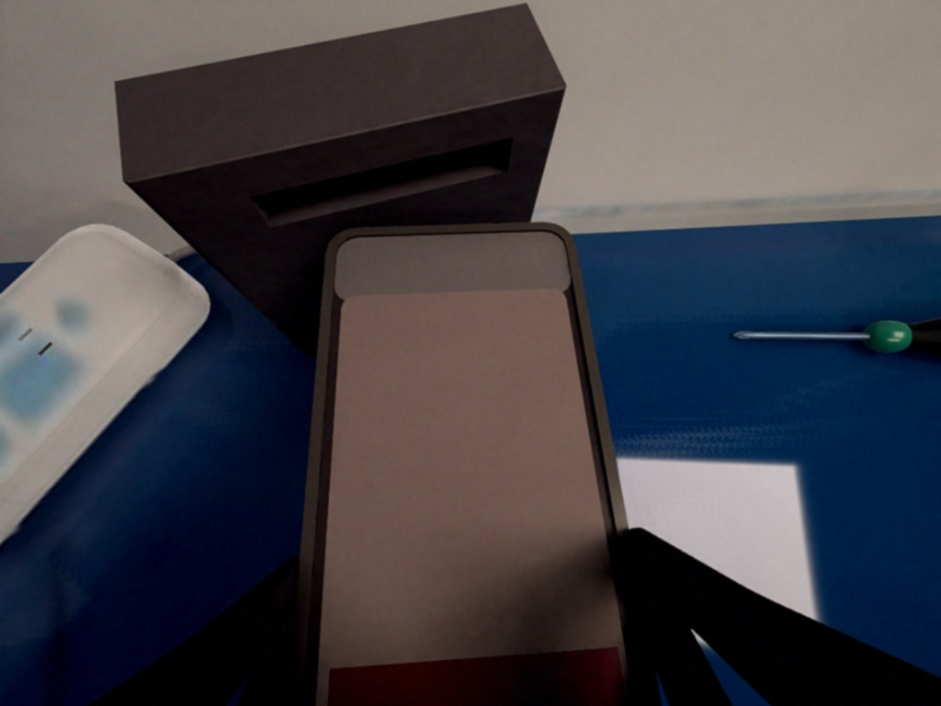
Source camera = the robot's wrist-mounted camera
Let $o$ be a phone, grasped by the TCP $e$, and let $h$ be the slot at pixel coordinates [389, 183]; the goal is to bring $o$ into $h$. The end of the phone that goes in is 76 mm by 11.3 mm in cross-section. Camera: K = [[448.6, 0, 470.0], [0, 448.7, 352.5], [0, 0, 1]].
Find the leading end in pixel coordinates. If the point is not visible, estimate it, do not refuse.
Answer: (451, 236)
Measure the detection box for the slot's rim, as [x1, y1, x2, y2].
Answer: [249, 137, 512, 227]
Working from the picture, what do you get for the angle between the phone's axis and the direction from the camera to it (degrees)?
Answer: 52
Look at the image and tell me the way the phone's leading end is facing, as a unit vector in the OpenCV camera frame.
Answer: [-0.06, -0.91, 0.40]
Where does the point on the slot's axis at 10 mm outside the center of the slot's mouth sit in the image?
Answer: (397, 209)
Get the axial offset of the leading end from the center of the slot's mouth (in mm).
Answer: 18
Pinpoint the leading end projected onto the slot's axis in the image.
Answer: (403, 231)
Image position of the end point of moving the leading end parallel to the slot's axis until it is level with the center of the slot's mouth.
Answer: (436, 191)
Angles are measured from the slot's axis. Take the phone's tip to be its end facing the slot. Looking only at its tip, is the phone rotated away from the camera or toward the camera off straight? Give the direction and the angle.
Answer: Away from the camera, 7°
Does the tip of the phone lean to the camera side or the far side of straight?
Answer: It leans to the far side, by 7°.
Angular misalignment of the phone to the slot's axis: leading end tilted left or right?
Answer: Right
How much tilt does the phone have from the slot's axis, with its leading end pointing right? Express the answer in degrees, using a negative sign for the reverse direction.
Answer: 13
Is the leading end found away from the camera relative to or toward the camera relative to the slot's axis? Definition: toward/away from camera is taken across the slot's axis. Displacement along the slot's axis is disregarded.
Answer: Away
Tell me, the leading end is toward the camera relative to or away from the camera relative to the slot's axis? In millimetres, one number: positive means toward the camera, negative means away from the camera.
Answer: -11
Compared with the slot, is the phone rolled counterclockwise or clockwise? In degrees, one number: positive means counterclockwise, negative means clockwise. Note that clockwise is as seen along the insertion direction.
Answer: -1
